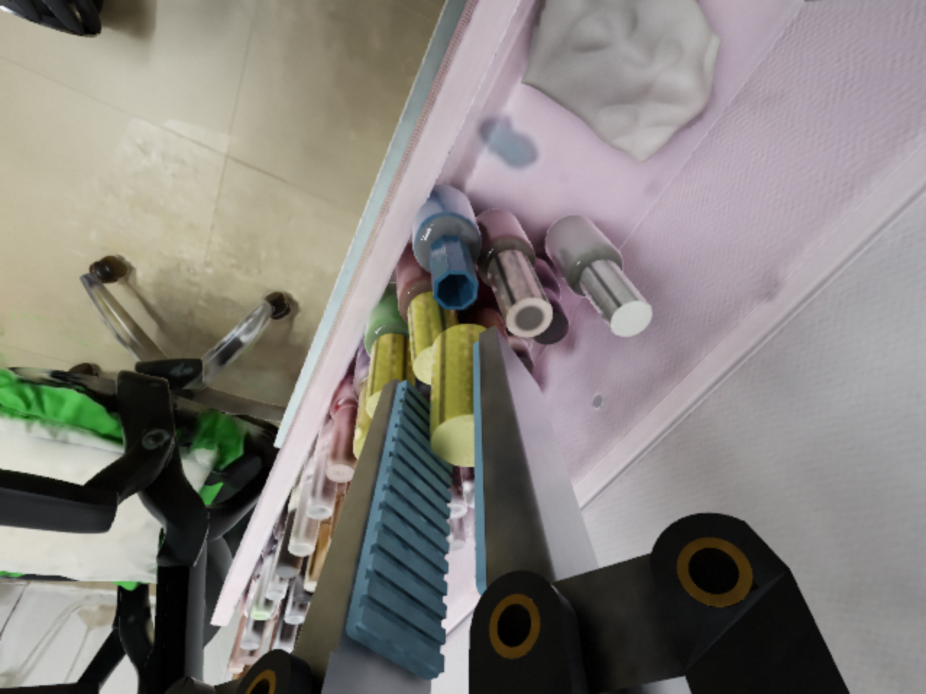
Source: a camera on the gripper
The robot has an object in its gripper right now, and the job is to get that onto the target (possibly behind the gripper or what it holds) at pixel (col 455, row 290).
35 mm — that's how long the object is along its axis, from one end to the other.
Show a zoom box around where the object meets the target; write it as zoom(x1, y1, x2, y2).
zoom(350, 260, 600, 510)
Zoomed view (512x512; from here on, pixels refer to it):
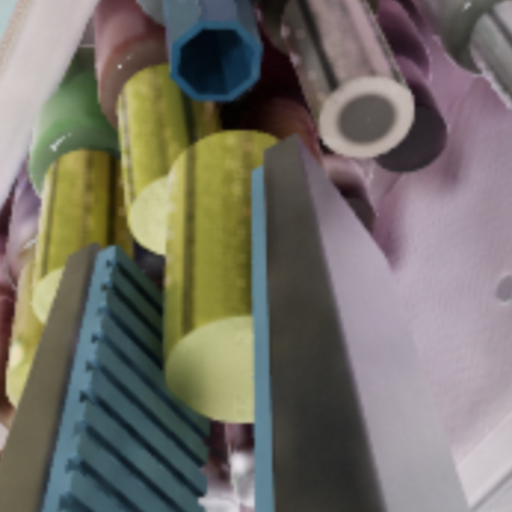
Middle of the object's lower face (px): (238, 184)
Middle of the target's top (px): (215, 62)
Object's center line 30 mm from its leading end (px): (247, 341)
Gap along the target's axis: 25.9 mm
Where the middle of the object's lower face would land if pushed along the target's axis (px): (222, 96)
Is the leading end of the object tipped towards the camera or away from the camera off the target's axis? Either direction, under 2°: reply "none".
Towards
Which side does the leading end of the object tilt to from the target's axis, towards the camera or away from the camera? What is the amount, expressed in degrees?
Towards, 3°
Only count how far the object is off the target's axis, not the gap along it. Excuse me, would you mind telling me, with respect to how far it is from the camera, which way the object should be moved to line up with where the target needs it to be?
Nearer the camera
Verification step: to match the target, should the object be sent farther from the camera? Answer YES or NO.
NO
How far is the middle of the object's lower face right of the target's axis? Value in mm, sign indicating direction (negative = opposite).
0.1
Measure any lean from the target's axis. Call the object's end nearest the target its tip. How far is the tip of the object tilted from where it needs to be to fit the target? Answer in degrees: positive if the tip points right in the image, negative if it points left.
+4°
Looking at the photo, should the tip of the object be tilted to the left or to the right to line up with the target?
To the left.
